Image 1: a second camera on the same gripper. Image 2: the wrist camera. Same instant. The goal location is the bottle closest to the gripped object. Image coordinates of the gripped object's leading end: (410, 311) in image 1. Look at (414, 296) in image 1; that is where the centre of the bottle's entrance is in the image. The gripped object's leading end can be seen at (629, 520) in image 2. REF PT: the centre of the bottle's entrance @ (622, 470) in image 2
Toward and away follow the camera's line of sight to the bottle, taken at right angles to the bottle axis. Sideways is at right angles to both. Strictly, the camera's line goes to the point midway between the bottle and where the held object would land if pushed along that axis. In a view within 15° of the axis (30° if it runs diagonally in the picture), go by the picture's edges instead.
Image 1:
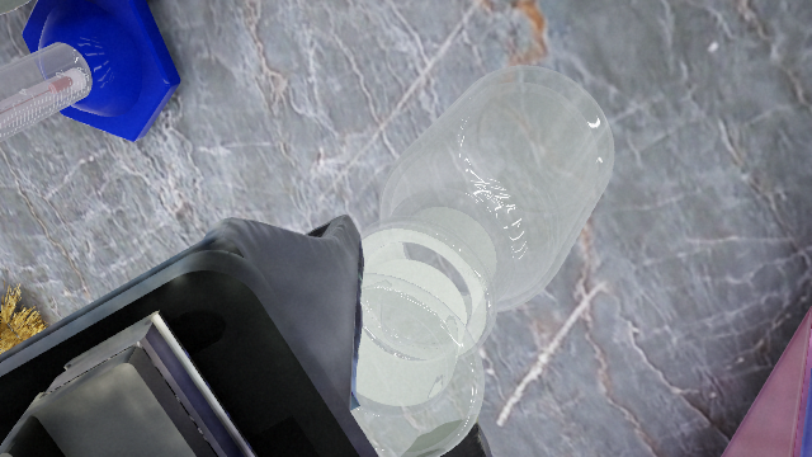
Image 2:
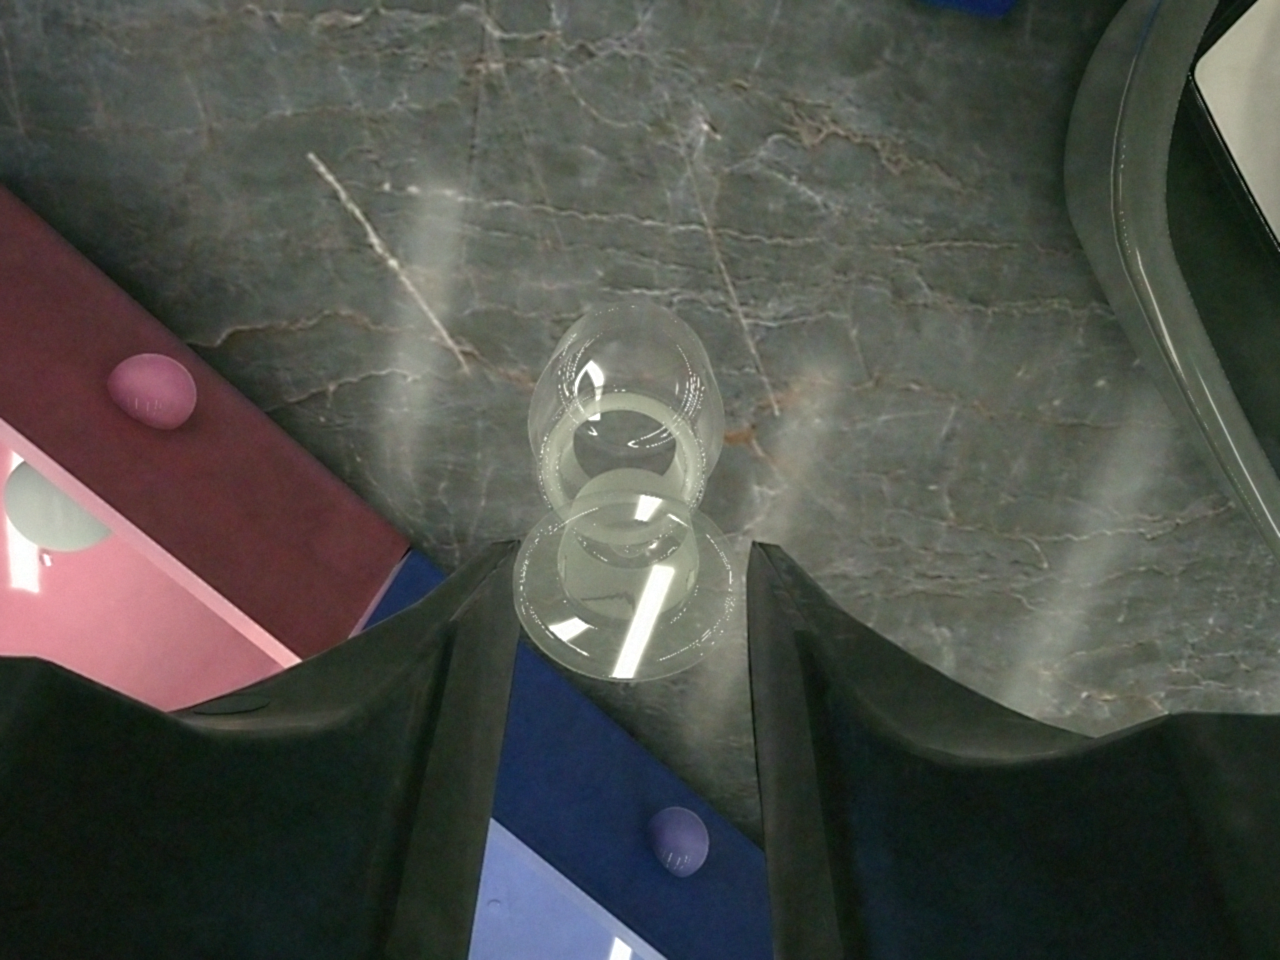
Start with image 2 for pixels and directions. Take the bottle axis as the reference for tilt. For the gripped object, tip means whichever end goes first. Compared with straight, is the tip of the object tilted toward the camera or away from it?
The tip is tilted 10° toward the camera.
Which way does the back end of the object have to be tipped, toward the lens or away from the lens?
Toward the lens
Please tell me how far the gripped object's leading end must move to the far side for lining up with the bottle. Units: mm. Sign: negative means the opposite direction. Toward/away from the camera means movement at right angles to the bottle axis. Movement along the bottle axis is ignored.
-6
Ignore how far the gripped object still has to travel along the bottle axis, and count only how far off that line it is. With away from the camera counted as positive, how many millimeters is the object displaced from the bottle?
6 mm
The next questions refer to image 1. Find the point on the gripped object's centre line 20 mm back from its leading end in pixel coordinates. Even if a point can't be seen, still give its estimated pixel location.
(379, 366)
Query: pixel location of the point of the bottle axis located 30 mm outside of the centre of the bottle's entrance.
(347, 382)
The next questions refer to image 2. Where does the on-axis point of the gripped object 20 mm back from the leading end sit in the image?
(627, 583)
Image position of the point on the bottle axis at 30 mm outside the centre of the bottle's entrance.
(616, 528)
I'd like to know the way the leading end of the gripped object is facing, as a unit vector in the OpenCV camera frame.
[0.01, -0.49, 0.87]
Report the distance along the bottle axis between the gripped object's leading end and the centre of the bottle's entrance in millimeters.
11 mm
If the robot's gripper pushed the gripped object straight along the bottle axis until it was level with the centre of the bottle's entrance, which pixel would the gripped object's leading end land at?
(631, 499)
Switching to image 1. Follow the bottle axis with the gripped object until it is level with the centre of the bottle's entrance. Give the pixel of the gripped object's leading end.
(432, 281)
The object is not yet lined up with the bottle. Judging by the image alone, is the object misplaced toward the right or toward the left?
Toward the right
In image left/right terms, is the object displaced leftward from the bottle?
No
